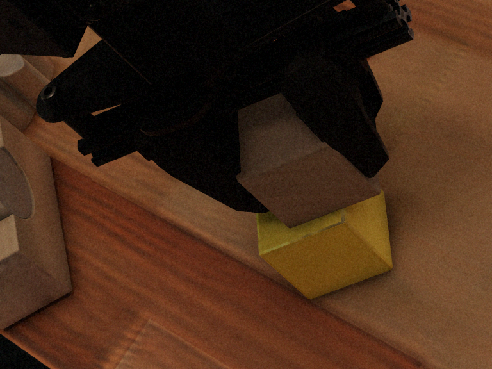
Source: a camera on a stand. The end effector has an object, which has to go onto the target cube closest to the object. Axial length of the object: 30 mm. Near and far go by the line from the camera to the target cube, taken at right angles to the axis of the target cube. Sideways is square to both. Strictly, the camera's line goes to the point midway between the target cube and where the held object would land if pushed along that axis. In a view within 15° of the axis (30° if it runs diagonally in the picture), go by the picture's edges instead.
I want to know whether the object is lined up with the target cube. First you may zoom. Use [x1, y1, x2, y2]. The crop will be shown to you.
[180, 0, 470, 290]
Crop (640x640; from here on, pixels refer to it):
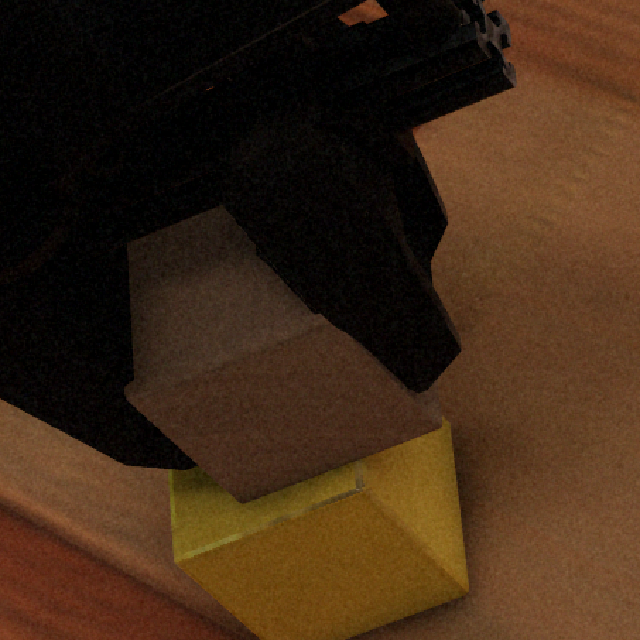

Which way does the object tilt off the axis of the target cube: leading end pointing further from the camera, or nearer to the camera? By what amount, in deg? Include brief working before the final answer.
Leading end at (333,378)
20 mm back along its center line: (257,303)
If it were straight, that would be at (257,302)
The difference has a component of 1.1 px nearer to the camera
At about 5.58 px/mm, that's 1.1 / 5.58 = 0.2 mm
Its back end leans asin(0.2 / 20) = 1° that way, so its leading end points further from the camera
Answer: 1 degree further

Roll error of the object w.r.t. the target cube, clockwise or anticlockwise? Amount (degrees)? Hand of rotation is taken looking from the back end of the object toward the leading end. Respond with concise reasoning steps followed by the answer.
Across its leading end, its midline runs from (235,417) to (433,339)
Matched to the target cube, that would run from (235,417) to (433,339)
So it's rolled about 0°
Answer: 0 degrees

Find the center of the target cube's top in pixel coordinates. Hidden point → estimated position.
(259,438)

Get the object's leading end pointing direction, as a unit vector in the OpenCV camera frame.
[0.52, 0.47, 0.71]

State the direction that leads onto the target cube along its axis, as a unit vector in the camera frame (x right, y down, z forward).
[0.52, 0.48, 0.71]

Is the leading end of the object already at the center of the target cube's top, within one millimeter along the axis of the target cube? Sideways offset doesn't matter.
Yes

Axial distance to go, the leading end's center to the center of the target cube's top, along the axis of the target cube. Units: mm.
0.3 mm

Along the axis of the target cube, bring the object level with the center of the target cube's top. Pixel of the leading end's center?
(334,379)

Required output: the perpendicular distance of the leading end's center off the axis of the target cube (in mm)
12.6
